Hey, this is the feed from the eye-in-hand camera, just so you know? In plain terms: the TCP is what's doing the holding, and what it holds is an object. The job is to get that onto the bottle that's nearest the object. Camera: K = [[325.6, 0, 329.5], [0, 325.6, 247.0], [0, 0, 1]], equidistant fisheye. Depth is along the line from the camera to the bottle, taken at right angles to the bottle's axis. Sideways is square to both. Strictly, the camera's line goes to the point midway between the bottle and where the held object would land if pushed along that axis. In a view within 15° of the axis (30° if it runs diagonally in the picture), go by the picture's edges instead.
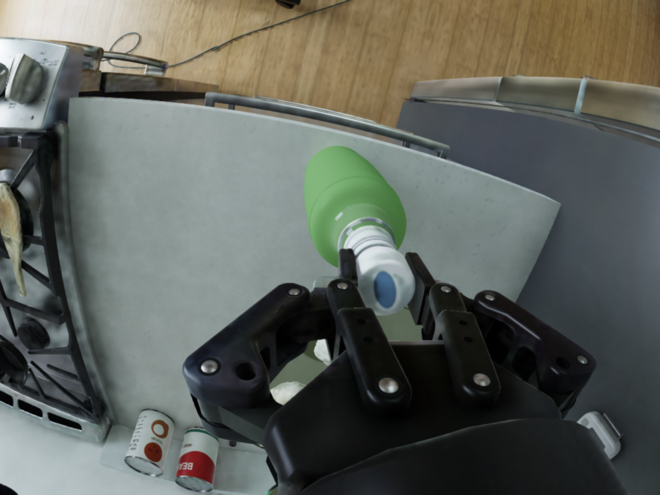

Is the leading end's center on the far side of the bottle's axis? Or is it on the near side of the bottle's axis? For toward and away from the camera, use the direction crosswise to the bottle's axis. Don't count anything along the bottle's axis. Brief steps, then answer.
Leading end at (379, 273), bottle at (376, 265)
Gap along the axis ≈ 3.6 mm
Pushed straight on, it lands at (378, 270)
Its miss has a component of 5.0 px to the far side
Scale that way ≈ 1.63 px/mm
Offset = 5.0 / 1.63 = 3.1 mm
So: Far side
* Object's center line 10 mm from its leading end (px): (382, 283)
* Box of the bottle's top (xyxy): [351, 242, 400, 286]
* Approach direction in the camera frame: [-0.09, -0.43, 0.90]
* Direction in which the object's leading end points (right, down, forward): [-0.01, -0.39, 0.92]
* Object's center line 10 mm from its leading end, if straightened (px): (384, 284)
